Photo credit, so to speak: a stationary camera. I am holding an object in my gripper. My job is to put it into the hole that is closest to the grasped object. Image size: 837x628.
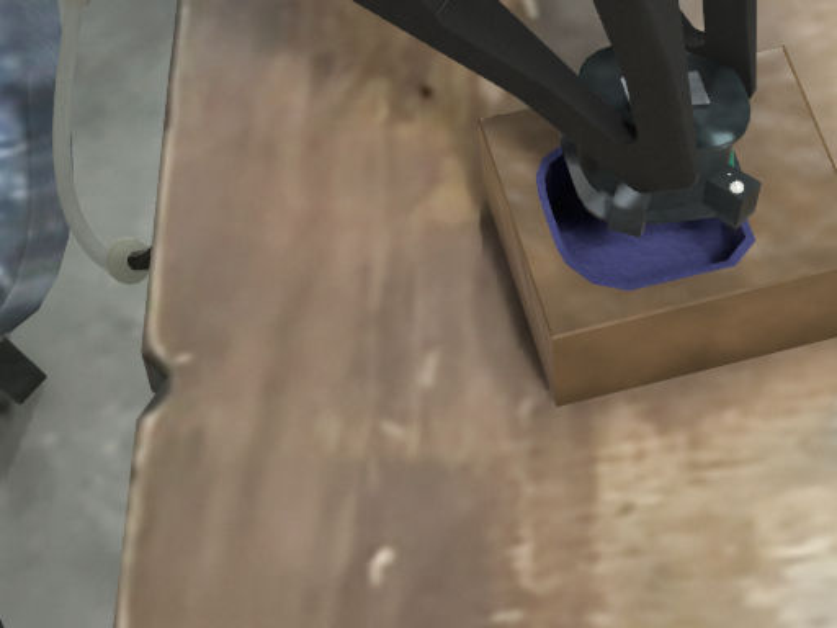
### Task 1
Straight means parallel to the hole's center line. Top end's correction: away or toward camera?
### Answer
toward
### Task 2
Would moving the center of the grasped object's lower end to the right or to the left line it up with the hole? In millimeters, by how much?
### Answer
left, 2.7 mm
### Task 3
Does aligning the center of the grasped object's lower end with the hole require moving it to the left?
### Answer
yes
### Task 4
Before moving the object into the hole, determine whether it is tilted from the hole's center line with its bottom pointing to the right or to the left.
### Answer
left
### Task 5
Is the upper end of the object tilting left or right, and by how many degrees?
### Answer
Right, 9.0 degrees
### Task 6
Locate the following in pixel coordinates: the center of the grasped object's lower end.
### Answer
(652, 170)
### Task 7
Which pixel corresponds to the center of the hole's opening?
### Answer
(641, 204)
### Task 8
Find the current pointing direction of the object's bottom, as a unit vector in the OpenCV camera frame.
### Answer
[-0.08, 0.67, 0.74]
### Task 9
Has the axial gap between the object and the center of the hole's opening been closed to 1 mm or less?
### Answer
no
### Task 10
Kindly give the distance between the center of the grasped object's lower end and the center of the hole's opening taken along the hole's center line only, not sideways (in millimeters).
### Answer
13.0 mm
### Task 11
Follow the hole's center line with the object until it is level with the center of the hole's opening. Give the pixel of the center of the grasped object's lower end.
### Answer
(653, 208)
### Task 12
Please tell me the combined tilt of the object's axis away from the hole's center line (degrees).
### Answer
11.3 degrees
